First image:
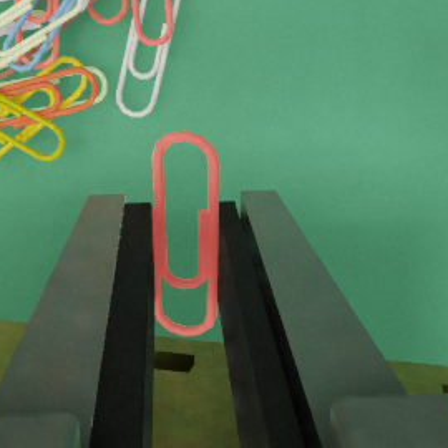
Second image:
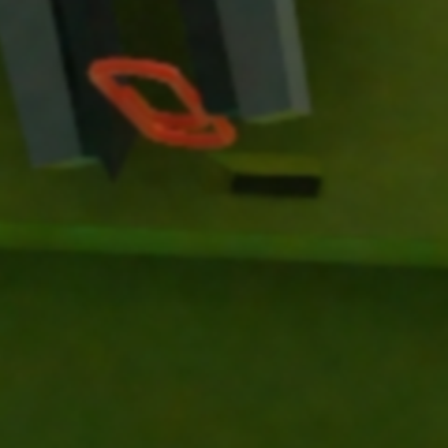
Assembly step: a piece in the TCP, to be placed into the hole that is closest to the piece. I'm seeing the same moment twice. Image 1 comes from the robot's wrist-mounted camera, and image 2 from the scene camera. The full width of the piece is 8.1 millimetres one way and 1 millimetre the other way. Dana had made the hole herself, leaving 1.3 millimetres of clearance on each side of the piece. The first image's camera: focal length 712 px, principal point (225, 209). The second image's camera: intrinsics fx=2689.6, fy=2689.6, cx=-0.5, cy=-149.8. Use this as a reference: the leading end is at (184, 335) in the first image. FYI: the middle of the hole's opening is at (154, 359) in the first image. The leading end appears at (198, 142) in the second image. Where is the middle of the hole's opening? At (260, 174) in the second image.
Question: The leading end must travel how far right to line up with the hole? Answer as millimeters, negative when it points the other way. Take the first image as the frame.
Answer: -4.0
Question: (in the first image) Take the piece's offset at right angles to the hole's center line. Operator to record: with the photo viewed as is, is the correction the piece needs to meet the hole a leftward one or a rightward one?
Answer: Leftward
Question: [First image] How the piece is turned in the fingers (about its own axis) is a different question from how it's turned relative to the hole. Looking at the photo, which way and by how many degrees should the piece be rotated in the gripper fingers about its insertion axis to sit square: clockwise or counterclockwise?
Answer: counterclockwise, 15°
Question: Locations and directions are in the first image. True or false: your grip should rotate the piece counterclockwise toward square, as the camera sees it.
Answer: True
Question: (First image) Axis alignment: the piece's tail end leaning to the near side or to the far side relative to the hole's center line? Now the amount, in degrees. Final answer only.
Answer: 5° to the near side
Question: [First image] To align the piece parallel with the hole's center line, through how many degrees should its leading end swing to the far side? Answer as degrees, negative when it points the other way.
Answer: -5
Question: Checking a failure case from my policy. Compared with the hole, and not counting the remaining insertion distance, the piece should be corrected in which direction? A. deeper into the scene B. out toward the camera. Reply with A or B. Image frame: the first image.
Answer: A
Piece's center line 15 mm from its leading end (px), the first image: (182, 233)
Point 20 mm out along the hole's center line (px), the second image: (224, 147)
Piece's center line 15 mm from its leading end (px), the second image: (163, 102)
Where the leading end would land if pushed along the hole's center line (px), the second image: (209, 150)
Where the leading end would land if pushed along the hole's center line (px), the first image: (185, 373)
